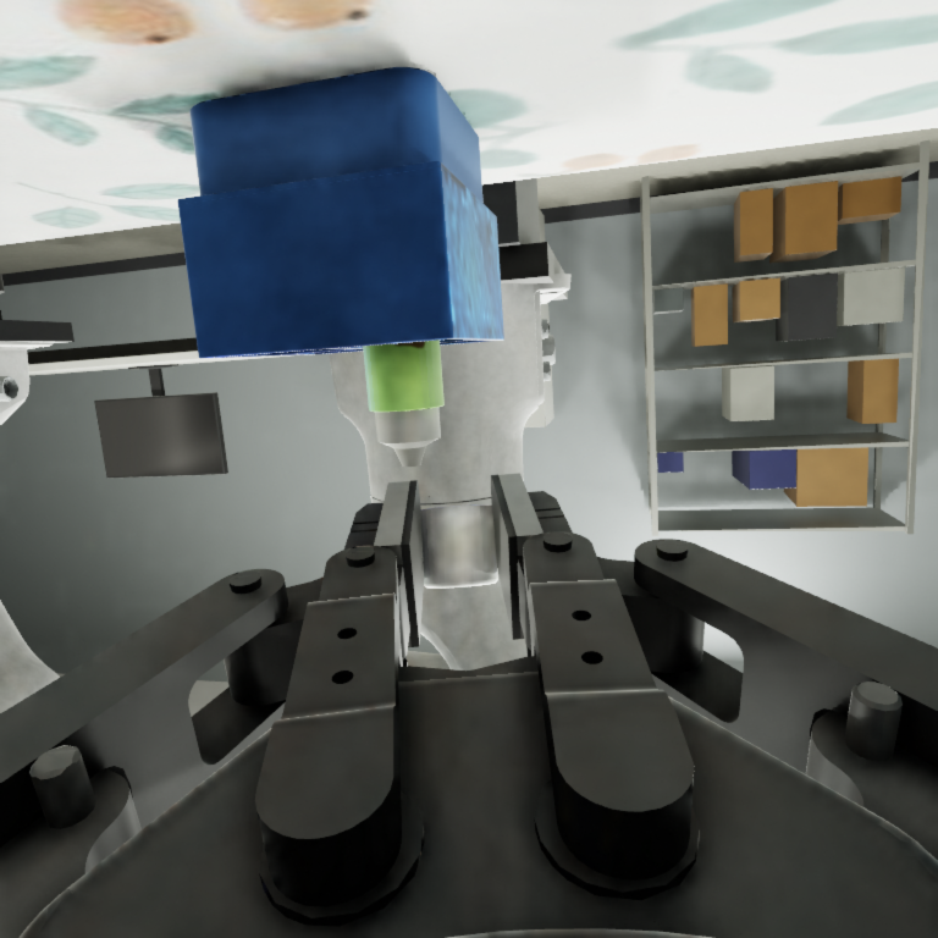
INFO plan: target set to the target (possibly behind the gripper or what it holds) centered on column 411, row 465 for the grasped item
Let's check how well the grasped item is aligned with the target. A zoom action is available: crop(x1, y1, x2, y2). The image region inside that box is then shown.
crop(340, 380, 550, 590)
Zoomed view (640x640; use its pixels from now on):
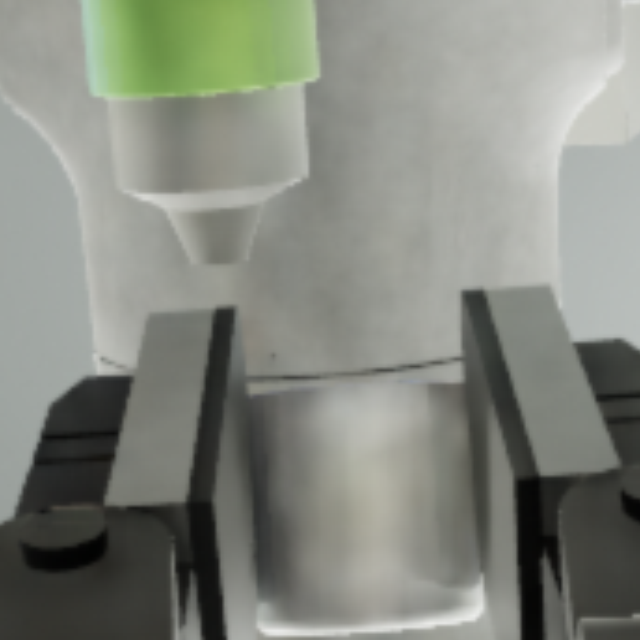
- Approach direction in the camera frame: [-0.07, -0.98, -0.17]

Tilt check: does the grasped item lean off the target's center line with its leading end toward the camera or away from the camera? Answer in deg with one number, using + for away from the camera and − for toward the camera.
16

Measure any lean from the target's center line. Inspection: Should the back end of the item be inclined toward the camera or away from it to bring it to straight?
The back end should be inclined 16° away from the camera.
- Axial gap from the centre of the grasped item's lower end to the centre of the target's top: 10.9 mm
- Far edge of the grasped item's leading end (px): [351, 397]
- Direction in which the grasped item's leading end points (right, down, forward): [-0.07, -0.99, 0.12]
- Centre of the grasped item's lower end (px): [354, 390]
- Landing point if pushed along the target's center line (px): [344, 255]

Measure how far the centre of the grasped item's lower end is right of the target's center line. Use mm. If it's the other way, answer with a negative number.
9.7
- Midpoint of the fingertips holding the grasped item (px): [360, 450]
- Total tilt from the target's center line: 16°
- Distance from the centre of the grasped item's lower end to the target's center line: 10.0 mm
